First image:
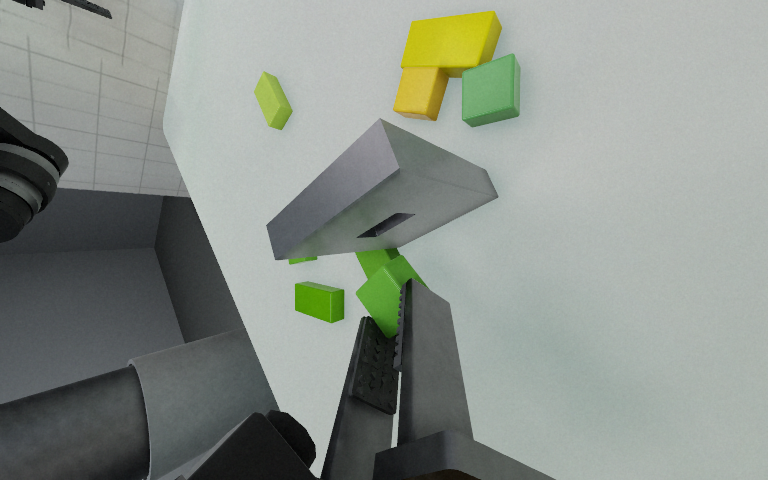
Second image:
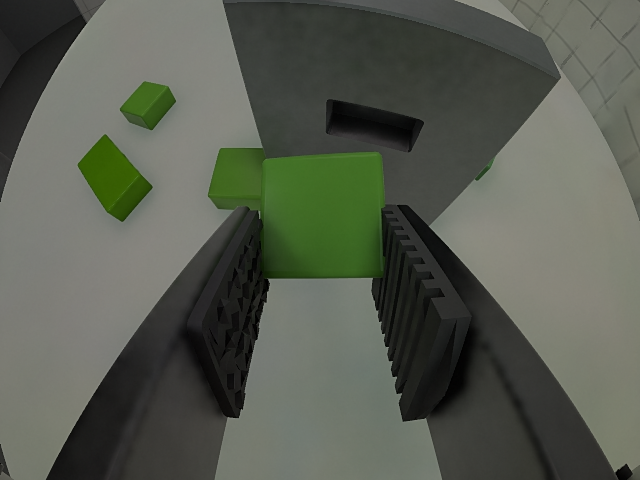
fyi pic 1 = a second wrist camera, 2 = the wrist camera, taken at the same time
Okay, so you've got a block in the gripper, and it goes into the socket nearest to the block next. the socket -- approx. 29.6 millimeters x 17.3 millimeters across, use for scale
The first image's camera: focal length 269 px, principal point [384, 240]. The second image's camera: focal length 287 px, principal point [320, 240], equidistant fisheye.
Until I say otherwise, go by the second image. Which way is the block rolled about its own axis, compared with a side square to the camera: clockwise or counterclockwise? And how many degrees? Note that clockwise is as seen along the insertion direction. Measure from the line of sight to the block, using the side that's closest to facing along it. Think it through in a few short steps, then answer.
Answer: Across its leading end, its midline runs from [270, 169] to [380, 162]
Square to the camera, that would run from [269, 166] to [379, 165]
So it's rolled about 7° counterclockwise
=> Counterclockwise, 7°

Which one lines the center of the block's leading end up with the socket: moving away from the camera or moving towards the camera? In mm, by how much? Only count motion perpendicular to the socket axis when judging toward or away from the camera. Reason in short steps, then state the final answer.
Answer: The second image: leading end at [324, 165], socket at [371, 126]
The first image: leading end at [377, 273], socket at [385, 226]
Let g be the gap along the axis, d the offset away from the second image's camera, and s the offset to the right in the second image
s ≈ -10.6 mm
In the second image it looks 12.2 mm out along the axis: 0.75 g + 0.66 d + 0.05 s = 12.2
In the first image it looks 21.2 mm out along the axis: 0.97 g + 0.22 d - 0.14 s = 21.2
Solving: g = 21.5 mm, d = -5.1 mm
=> Away, 5.1 mm

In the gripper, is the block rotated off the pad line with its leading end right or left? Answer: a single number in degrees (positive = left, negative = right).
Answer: 0

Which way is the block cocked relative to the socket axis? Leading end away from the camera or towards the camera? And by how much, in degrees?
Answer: Towards, 11°

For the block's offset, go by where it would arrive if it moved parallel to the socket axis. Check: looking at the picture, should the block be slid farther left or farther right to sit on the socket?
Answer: Farther right

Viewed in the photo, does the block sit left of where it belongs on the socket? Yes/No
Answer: Yes

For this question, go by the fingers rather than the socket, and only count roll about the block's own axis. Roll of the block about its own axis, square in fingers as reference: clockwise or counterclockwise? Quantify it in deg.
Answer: Counterclockwise, 8°

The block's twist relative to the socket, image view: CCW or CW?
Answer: CCW

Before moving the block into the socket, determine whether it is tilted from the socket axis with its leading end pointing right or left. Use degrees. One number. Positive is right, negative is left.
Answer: -15

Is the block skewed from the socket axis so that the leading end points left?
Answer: Yes
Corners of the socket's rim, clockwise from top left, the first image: [355, 238], [396, 212], [416, 214], [376, 236]
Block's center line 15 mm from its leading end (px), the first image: [395, 297]
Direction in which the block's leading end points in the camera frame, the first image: [-0.60, -0.77, 0.20]
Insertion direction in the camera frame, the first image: [-0.33, -0.92, 0.22]
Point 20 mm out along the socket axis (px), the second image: [361, 179]
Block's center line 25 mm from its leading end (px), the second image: [325, 262]
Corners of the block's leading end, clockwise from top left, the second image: [260, 157], [382, 149], [378, 173], [279, 178]
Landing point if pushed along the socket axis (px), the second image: [341, 107]
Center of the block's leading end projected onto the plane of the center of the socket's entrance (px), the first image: [364, 234]
